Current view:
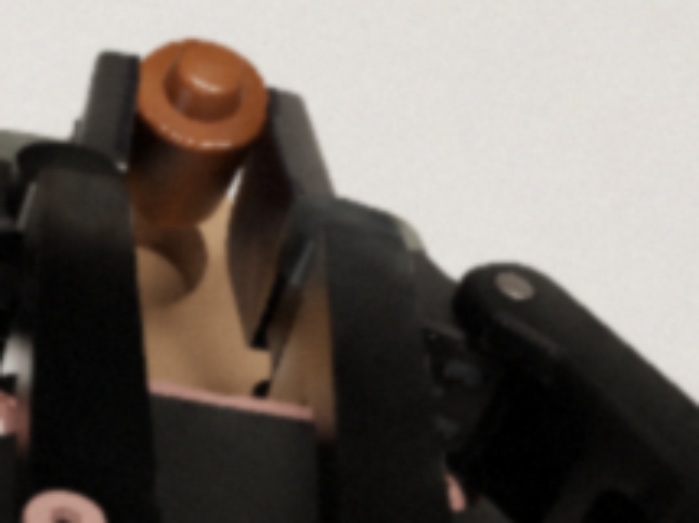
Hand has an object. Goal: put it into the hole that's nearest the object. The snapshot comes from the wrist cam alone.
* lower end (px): [171, 183]
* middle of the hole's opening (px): [148, 251]
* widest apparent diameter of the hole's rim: 122 px
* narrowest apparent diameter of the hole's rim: 106 px
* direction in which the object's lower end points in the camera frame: [-0.17, 0.55, 0.82]
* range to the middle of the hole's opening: 20.2 cm
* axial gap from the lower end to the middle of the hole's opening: 23.0 mm
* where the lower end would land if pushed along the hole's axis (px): [147, 251]
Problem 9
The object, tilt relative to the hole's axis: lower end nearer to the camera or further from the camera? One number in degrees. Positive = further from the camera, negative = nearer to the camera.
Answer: -1
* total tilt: 1°
